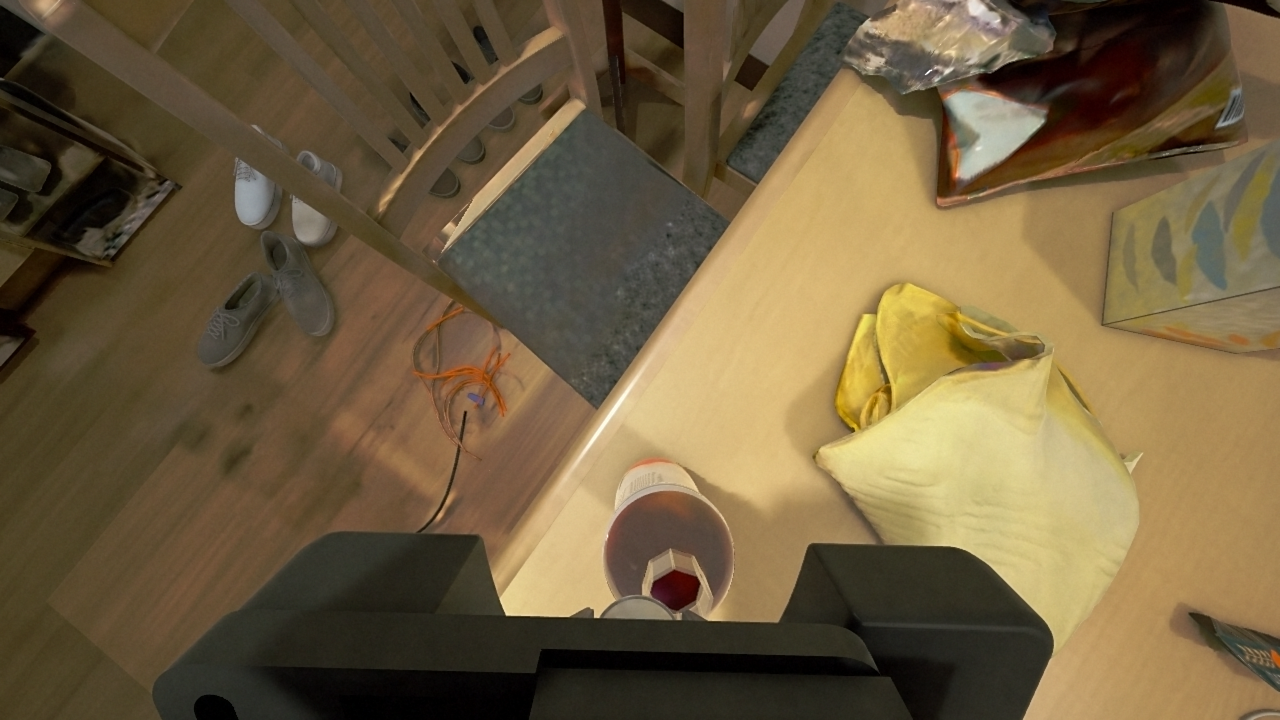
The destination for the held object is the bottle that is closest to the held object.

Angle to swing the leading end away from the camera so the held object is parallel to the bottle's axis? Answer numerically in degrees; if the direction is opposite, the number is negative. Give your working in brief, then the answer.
Leading end at (637, 645)
10 mm back along its center line: (636, 657)
If it were straight, that would be at (636, 661)
The difference has a component of 4.1 px toward the camera
At about 3.35 px/mm, that's 4.1 / 3.35 = 1.2 mm
Its rear end leans asin(1.2 / 10) = 7° that way, so its leading end points away from the camera
Answer: -7
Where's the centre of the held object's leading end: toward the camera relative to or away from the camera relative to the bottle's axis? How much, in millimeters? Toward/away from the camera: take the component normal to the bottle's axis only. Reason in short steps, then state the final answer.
Leading end at (637, 645), bottle at (677, 602)
Gap along the axis ≈ 5.7 mm
Pushed straight on, it lands at (637, 636)
Its miss has a component of 31.0 px away from the camera
Scale that way ≈ 2.96 px/mm
Offset = 31.0 / 2.96 = 10.5 mm
Answer: 10.5 mm away
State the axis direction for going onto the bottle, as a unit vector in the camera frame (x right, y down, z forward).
[0.01, 0.13, 0.99]
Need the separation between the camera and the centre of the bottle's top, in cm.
17.8 cm
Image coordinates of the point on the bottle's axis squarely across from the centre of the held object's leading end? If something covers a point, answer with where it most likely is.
(679, 609)
